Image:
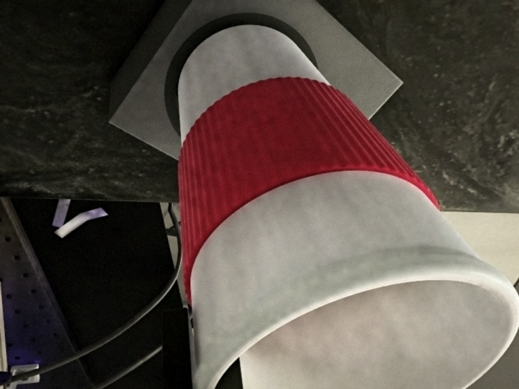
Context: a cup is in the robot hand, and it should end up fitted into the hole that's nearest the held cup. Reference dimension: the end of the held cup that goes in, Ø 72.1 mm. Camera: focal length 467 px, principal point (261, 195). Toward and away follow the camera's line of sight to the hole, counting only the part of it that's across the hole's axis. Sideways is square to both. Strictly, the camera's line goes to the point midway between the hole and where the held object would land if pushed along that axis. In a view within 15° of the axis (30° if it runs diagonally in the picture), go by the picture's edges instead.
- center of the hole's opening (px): (244, 94)
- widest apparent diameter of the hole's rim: 137 px
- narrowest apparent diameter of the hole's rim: 125 px
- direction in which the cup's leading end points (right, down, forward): [-0.22, -0.65, 0.72]
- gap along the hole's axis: 6.8 mm
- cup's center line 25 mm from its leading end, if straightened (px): (255, 109)
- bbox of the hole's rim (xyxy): [175, 25, 309, 153]

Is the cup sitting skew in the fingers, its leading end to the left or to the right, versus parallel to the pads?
left
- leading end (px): (244, 89)
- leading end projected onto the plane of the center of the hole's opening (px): (242, 84)
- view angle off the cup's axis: 31 degrees

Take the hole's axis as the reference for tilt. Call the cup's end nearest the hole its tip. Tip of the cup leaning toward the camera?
Yes

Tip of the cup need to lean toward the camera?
No

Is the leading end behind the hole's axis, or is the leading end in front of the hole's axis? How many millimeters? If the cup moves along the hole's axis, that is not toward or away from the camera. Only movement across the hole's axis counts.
6.0 mm in front

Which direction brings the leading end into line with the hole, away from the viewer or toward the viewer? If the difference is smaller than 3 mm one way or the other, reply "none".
away

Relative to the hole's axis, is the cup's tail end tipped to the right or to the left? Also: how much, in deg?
3 degrees left

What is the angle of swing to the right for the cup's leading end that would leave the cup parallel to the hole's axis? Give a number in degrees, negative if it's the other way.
-3
